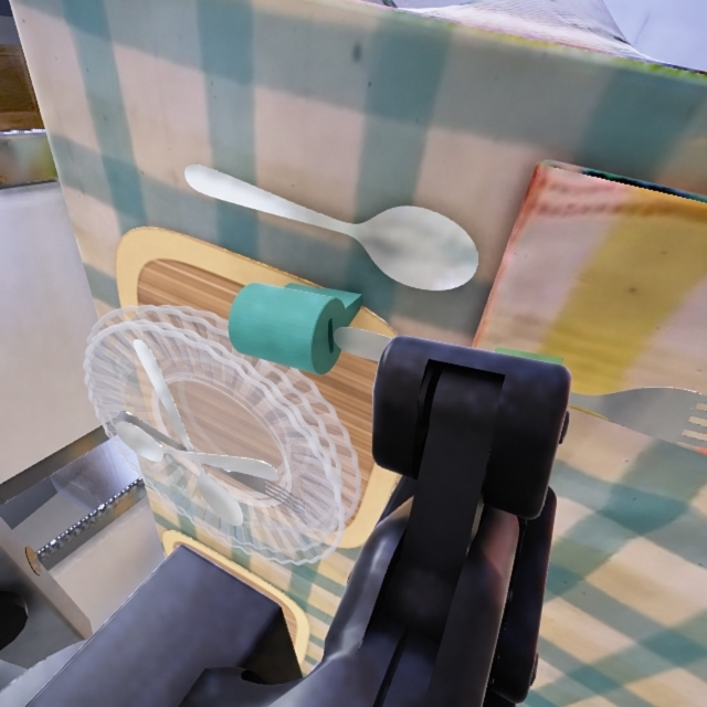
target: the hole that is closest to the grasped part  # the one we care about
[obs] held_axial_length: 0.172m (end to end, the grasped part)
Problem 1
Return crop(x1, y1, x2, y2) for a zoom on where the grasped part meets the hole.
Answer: crop(300, 270, 420, 390)
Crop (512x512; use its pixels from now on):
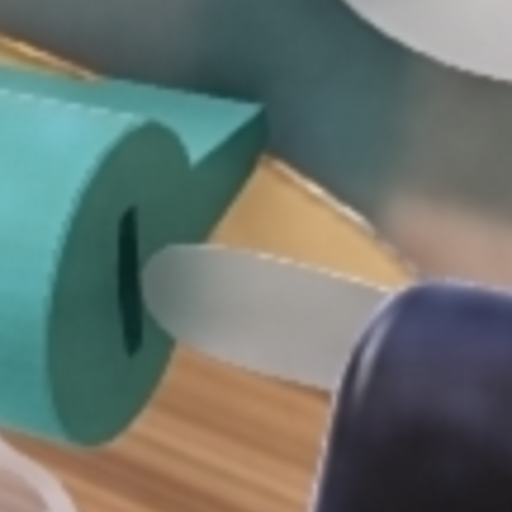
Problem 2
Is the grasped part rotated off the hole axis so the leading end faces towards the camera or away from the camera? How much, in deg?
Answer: Away, 6.1°
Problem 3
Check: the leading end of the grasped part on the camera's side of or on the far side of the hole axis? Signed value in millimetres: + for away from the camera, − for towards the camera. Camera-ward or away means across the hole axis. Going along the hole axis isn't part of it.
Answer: -2.9
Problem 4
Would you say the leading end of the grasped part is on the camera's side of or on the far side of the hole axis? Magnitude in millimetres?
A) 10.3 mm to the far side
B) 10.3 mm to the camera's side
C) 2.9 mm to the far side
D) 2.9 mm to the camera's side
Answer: D
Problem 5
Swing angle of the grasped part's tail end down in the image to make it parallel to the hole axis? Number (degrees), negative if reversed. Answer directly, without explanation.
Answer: 0.0
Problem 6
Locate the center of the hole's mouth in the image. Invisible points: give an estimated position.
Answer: (128, 286)
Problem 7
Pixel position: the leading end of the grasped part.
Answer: (143, 287)
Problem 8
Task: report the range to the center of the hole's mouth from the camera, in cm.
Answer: 19.9 cm
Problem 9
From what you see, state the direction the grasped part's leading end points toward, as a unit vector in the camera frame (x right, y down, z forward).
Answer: [-0.87, -0.21, 0.44]
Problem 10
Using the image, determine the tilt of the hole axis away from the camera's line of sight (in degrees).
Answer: 66.1°
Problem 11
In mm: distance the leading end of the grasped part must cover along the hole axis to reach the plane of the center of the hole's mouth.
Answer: 3.0 mm
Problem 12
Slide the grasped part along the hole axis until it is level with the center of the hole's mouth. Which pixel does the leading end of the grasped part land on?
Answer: (119, 282)
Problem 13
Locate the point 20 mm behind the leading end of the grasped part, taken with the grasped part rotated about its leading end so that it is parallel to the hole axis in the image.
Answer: (308, 325)
